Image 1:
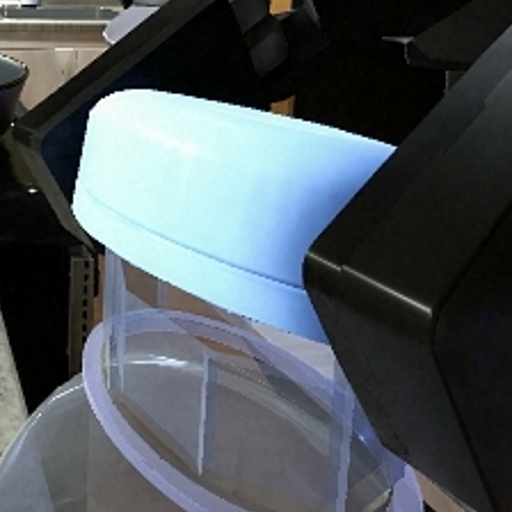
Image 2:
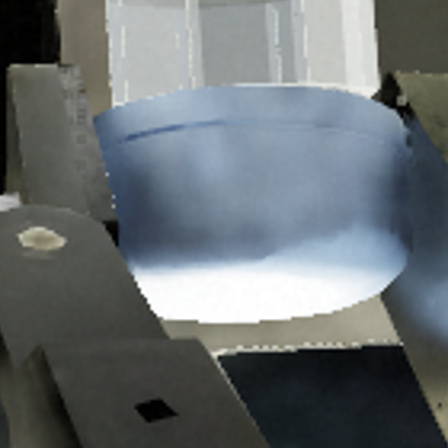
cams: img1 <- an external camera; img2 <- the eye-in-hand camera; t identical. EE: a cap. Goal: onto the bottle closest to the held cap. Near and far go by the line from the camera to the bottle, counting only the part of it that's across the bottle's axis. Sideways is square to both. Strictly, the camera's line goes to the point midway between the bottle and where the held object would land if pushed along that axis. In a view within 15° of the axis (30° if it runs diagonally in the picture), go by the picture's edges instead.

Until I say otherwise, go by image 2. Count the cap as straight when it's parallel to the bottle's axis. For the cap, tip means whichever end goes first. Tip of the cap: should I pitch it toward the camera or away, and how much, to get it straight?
Toward, 12°

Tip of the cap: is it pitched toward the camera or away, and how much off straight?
Away, 12°

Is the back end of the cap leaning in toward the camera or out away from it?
toward

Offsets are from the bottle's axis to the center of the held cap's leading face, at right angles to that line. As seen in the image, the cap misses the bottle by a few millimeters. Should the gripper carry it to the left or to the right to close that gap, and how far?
To the right, 0.9 mm

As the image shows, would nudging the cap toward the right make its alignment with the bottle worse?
No
